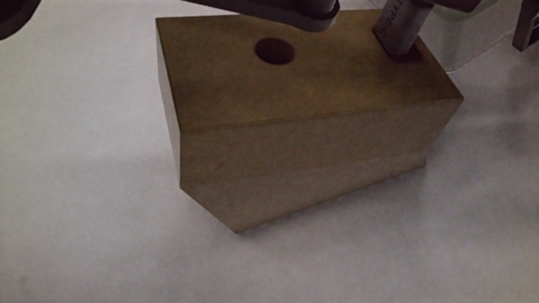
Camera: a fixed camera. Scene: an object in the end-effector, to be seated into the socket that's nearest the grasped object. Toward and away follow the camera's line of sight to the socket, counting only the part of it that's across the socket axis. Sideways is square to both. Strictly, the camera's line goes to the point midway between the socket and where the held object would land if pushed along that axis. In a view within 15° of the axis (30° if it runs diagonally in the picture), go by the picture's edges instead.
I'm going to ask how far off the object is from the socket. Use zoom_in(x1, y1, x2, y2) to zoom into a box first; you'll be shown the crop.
zoom_in(330, 0, 450, 120)
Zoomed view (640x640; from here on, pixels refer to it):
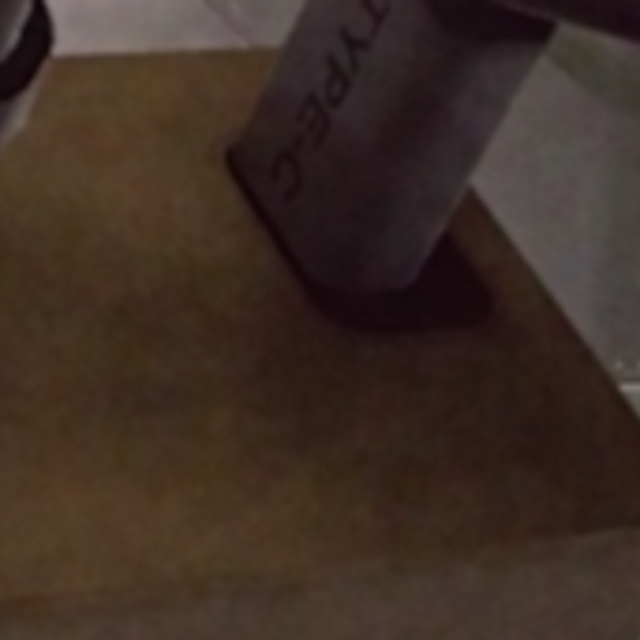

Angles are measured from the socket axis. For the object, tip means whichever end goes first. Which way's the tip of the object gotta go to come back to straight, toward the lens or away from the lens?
Away

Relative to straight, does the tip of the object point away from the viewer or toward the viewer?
toward
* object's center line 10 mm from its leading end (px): [399, 64]
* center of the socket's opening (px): [356, 229]
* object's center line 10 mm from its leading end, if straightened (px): [389, 65]
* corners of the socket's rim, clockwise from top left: [207, 139], [375, 130], [513, 324], [335, 339]
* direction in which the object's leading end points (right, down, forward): [-0.22, 0.62, 0.76]
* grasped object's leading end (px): [320, 214]

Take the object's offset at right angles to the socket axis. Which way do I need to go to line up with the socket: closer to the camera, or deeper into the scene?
Deeper into the scene.

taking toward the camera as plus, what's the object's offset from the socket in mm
+2.3 mm
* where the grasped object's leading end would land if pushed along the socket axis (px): [310, 236]
